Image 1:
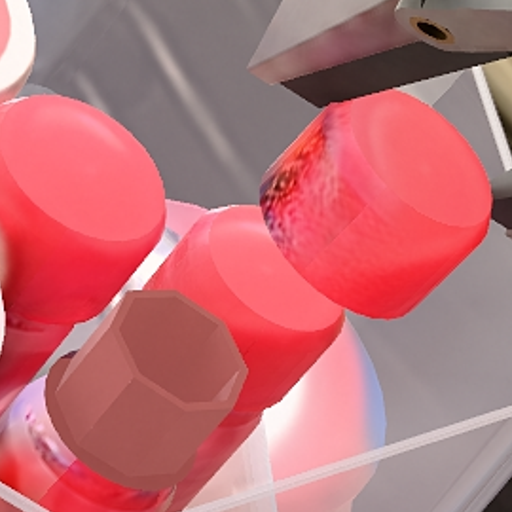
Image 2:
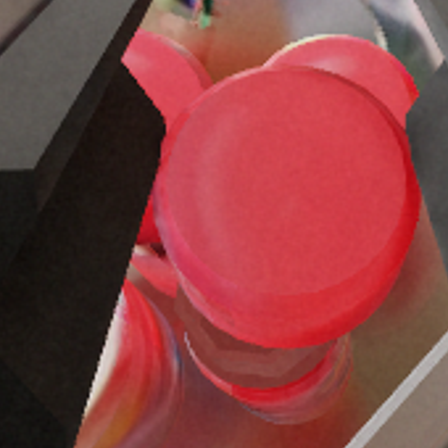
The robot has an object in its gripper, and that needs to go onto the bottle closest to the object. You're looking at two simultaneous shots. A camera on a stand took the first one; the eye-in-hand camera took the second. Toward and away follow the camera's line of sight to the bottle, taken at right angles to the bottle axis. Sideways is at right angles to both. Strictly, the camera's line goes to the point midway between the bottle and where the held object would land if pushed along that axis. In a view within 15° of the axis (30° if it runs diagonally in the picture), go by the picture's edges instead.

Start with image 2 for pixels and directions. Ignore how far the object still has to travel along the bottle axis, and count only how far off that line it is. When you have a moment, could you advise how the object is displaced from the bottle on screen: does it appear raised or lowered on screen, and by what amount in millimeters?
Raised, 0.7 mm
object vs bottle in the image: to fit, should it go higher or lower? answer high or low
low
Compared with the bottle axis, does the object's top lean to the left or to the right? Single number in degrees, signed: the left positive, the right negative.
-4
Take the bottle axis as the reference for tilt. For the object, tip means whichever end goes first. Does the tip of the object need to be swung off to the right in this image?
Yes.
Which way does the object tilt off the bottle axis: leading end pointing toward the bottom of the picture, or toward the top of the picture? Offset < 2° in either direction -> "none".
Down
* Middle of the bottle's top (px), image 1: (180, 349)
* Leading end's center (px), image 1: (340, 239)
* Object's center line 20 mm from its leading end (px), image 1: (424, 153)
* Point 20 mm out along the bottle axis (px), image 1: (249, 268)
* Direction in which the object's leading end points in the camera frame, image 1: [-0.60, 0.60, 0.53]
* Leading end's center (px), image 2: (287, 231)
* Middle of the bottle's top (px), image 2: (250, 288)
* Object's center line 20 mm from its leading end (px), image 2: (286, 176)
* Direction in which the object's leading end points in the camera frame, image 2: [-0.03, 0.27, 0.96]
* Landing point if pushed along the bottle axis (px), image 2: (302, 283)
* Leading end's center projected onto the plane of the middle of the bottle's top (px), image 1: (226, 370)
